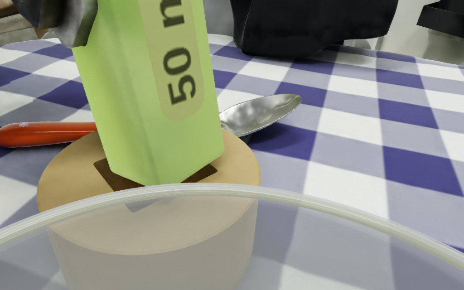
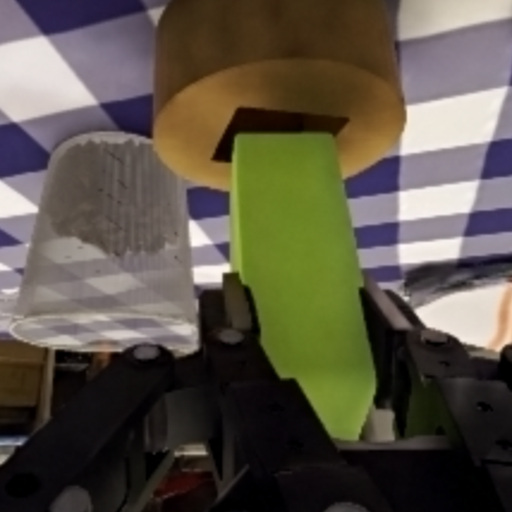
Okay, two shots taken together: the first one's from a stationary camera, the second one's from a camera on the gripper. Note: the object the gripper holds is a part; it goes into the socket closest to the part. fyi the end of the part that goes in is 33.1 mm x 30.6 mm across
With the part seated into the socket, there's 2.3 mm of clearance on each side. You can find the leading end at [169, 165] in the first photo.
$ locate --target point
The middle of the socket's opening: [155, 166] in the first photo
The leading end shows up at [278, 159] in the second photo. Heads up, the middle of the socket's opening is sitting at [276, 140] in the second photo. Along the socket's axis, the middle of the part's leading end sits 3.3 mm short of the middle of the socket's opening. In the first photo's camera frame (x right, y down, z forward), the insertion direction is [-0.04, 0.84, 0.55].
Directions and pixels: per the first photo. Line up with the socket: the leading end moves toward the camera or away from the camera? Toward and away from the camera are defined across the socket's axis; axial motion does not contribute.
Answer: away
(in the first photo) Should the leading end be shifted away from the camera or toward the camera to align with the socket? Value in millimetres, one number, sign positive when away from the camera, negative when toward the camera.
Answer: +5
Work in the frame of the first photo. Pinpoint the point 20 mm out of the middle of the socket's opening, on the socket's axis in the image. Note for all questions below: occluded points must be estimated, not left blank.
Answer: [150, 122]
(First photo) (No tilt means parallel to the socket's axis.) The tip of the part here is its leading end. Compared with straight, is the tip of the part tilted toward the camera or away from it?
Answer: The tip is tilted 9° toward the camera.
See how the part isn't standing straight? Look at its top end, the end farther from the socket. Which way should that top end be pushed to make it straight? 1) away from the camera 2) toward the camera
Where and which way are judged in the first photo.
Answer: 2
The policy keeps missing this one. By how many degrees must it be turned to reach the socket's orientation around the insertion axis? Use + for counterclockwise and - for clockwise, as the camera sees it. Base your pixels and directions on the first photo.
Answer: -11°
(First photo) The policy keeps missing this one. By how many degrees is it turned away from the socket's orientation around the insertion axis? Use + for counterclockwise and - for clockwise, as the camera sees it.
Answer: 11°
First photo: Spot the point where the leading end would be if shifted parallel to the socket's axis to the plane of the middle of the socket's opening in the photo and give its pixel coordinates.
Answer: [170, 172]
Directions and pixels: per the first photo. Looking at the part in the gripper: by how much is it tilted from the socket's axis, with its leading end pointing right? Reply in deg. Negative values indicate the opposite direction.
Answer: +7
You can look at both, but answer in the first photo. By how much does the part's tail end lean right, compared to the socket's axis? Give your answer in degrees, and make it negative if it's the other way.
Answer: -7
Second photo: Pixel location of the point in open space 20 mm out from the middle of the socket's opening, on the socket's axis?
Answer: [280, 194]
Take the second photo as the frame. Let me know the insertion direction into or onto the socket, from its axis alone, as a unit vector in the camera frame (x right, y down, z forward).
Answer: [-0.01, -0.91, 0.40]
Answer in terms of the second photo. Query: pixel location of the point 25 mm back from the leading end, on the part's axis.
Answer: [285, 219]
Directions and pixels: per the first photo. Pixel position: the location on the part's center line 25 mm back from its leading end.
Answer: [155, 103]
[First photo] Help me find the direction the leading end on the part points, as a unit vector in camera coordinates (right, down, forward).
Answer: [0.11, 0.89, 0.44]
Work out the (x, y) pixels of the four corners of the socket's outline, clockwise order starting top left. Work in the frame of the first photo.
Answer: [89, 163], [171, 133], [220, 170], [132, 213]
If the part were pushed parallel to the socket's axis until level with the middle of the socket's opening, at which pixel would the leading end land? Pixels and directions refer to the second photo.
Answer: [277, 151]
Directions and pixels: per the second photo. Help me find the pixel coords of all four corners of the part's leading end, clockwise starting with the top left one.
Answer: [236, 129], [331, 130], [314, 186], [230, 186]
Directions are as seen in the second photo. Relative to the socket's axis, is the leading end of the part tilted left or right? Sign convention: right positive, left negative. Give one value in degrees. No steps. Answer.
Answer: -2
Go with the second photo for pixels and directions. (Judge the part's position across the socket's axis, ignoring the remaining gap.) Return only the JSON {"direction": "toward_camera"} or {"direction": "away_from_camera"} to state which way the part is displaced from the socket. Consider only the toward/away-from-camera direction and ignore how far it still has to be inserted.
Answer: {"direction": "away_from_camera"}
